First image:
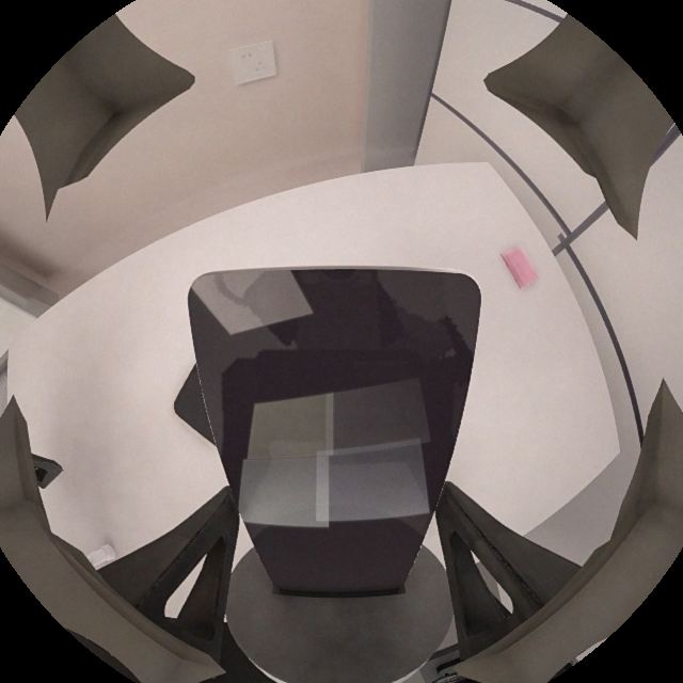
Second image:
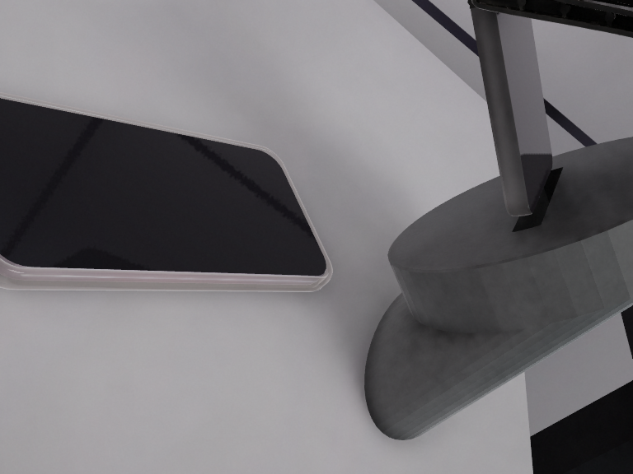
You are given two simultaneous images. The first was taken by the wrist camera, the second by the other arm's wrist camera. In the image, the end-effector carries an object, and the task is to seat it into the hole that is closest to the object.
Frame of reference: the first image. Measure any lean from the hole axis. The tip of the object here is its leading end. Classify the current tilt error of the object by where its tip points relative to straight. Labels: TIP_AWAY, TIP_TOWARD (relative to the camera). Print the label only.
TIP_AWAY
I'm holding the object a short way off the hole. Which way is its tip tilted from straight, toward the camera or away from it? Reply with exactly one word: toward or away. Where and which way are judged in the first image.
away
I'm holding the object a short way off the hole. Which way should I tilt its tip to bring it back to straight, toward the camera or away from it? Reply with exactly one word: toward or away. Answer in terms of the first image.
toward
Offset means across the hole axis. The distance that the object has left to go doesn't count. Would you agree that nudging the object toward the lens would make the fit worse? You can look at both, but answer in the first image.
No
